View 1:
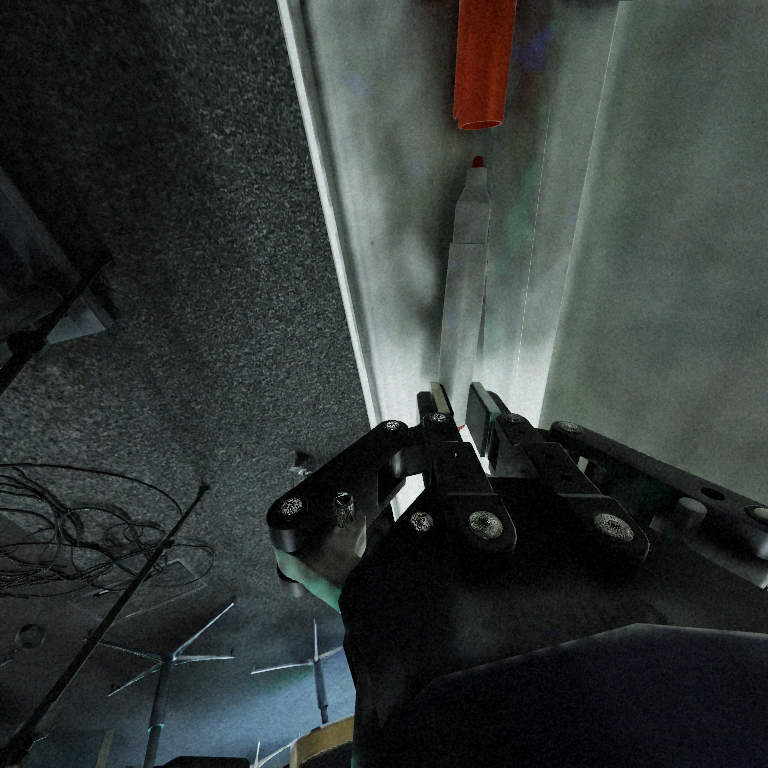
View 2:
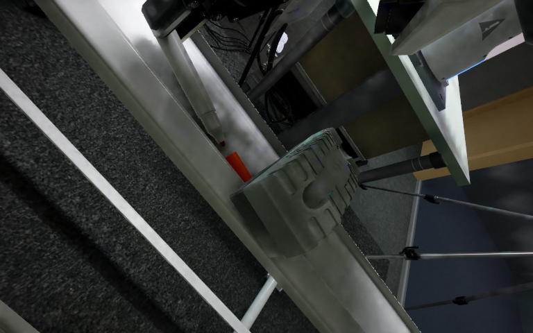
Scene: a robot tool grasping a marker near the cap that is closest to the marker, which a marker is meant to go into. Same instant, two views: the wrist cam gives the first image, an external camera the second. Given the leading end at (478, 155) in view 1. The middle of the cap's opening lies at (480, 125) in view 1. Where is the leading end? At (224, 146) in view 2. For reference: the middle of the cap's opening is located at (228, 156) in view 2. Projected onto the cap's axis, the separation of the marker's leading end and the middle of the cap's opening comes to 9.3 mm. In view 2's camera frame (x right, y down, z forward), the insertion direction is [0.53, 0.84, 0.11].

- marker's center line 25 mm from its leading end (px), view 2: (210, 119)
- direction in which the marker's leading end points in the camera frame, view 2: [0.44, 0.89, 0.13]
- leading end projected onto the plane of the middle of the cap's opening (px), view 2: (229, 155)

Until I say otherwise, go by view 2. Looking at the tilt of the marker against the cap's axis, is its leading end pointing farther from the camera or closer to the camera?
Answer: farther

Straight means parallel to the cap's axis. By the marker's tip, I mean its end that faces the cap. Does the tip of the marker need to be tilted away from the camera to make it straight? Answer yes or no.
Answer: no
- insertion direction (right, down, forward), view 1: [-0.04, -0.85, -0.52]
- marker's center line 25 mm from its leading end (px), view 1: (470, 229)
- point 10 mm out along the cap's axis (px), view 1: (477, 158)

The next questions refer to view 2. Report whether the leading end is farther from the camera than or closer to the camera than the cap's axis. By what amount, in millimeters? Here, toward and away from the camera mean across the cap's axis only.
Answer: 1.1 mm closer

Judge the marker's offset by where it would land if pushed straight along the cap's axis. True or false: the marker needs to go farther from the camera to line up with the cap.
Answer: True
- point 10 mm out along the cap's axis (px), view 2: (221, 146)

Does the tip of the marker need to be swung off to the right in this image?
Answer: Yes.

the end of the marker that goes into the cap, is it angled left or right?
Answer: left
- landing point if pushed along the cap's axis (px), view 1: (481, 124)

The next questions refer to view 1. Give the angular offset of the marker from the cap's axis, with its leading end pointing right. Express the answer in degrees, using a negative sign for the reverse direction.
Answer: 1
